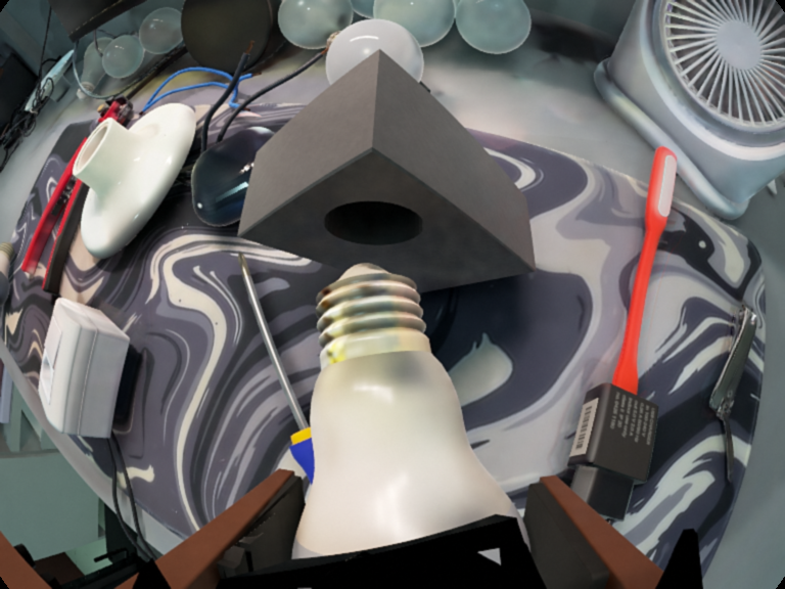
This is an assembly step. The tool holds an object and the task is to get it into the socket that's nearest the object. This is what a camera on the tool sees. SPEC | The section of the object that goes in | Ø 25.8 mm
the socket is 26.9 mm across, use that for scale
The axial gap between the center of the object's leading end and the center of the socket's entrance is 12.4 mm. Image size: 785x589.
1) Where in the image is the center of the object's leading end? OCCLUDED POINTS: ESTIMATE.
[362, 269]
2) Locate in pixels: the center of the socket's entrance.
[373, 226]
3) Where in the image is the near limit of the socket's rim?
[375, 201]
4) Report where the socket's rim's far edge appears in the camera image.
[372, 245]
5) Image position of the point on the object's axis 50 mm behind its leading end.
[394, 472]
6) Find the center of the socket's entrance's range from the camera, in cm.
9.0 cm
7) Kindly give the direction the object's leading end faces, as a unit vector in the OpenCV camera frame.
[-0.16, -0.91, 0.37]
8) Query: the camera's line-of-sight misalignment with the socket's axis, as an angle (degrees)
64°
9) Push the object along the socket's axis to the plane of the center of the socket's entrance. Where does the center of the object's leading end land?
[365, 225]
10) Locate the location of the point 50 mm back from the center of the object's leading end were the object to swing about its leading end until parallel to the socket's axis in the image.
[356, 468]
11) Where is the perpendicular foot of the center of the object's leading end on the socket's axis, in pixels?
[371, 269]
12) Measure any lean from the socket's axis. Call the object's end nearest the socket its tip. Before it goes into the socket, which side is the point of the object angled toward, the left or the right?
It's angled toward the left.
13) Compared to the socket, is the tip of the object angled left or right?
Left.
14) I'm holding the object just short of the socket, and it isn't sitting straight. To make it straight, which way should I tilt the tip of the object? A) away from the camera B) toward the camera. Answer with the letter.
B
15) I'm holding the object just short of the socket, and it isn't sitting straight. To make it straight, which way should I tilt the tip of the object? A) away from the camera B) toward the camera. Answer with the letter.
B
